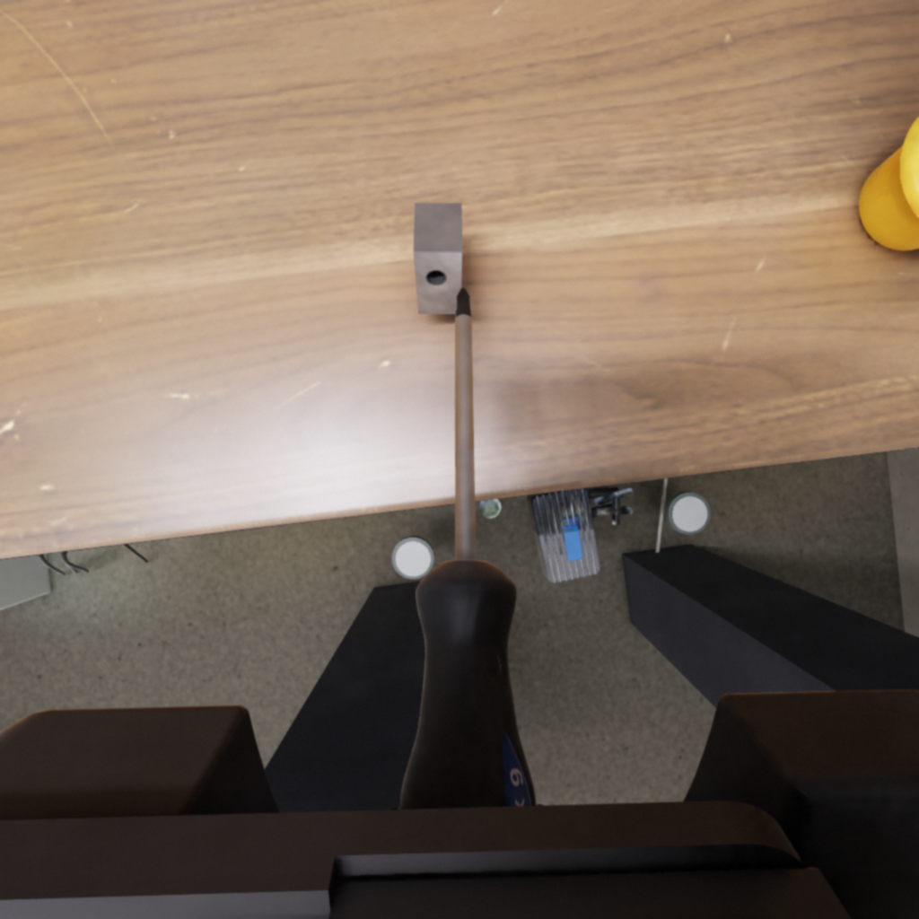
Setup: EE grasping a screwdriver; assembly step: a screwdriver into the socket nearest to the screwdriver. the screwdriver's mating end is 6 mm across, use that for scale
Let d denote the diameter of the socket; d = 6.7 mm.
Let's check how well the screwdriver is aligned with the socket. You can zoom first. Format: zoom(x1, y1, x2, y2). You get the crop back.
zoom(400, 240, 530, 370)
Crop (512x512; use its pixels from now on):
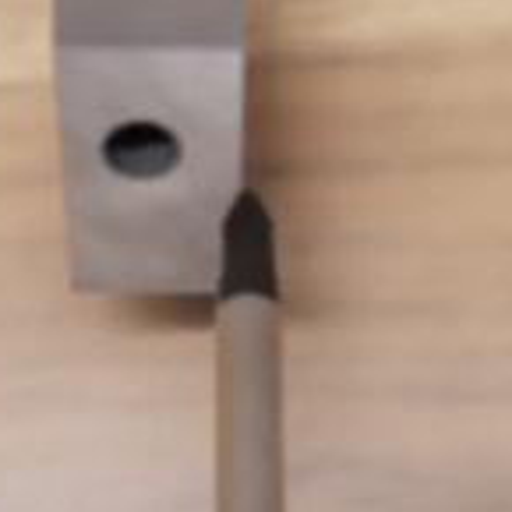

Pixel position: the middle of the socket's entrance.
[141, 150]

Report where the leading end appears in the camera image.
[247, 194]

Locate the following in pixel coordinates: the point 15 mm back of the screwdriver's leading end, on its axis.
[248, 325]

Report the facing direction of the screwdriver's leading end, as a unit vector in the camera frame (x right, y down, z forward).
[0.00, -0.91, 0.41]

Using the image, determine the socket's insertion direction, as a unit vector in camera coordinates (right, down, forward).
[-0.01, -0.90, 0.44]

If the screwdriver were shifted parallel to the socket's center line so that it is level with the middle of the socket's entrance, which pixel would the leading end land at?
[247, 175]

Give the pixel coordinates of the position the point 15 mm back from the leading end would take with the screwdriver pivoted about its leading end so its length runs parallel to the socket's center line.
[249, 322]

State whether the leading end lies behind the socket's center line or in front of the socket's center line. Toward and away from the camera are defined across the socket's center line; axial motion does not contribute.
behind
